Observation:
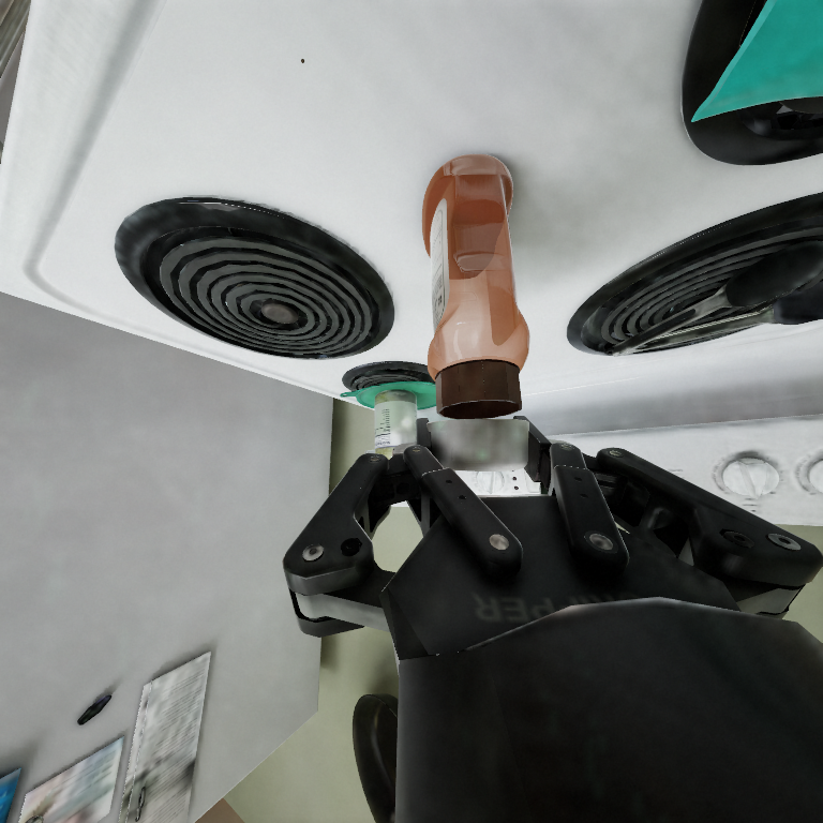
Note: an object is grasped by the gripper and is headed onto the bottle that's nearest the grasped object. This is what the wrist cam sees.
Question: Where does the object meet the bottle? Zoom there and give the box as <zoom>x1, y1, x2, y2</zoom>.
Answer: <zoom>400, 330, 560, 490</zoom>
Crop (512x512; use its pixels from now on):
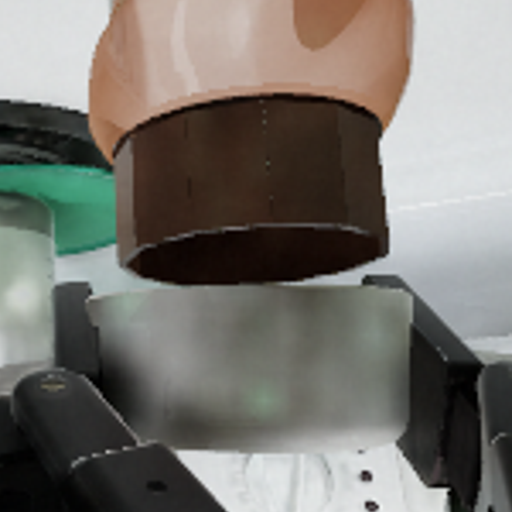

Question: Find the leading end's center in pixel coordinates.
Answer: (241,298)

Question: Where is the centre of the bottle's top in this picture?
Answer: (251,260)

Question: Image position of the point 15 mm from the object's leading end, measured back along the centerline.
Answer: (244,386)

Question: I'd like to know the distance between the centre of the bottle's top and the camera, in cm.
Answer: 16.1 cm

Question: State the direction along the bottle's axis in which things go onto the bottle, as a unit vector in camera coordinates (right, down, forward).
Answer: [-0.01, -0.97, 0.24]

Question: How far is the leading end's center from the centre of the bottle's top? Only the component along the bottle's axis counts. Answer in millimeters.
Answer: 8 mm

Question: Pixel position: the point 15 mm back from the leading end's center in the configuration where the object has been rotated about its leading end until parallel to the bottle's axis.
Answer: (247,385)

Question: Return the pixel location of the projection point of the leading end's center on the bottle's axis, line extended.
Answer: (254,303)

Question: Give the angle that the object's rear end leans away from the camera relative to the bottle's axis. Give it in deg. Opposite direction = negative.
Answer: 7

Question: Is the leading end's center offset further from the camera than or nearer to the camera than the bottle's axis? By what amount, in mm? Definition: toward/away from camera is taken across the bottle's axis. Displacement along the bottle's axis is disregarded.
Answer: Unclear from this view: probably between 12 mm nearer and 1 mm nearer. A closer look or another angle would help.

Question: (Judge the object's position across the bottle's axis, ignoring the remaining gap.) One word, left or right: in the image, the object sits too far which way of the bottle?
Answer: left

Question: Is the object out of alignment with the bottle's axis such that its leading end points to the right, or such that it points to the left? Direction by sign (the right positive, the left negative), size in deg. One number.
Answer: 2

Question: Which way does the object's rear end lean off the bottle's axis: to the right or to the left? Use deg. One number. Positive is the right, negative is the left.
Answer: -2
